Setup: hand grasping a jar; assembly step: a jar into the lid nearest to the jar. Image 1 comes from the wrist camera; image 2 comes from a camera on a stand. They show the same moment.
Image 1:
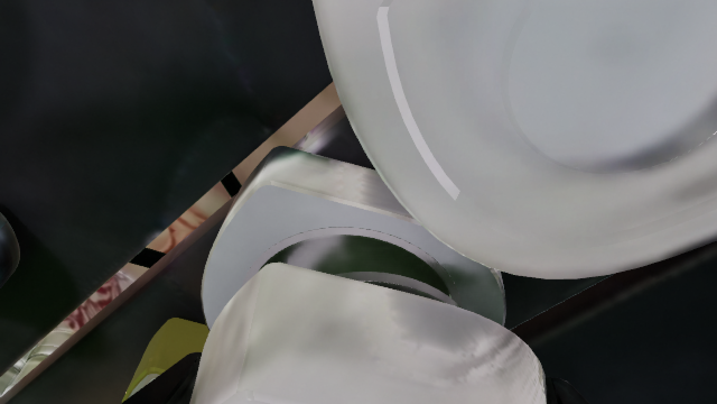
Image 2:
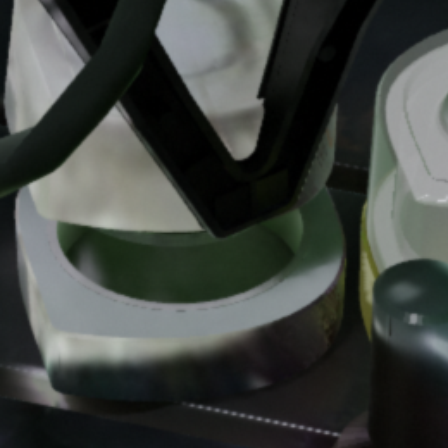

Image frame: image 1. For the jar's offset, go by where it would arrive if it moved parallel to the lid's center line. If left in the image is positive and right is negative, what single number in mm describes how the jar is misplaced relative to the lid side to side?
-4.4 mm

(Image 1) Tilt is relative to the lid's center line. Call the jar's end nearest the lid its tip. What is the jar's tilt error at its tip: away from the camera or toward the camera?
The tip is off by 4° toward the camera.
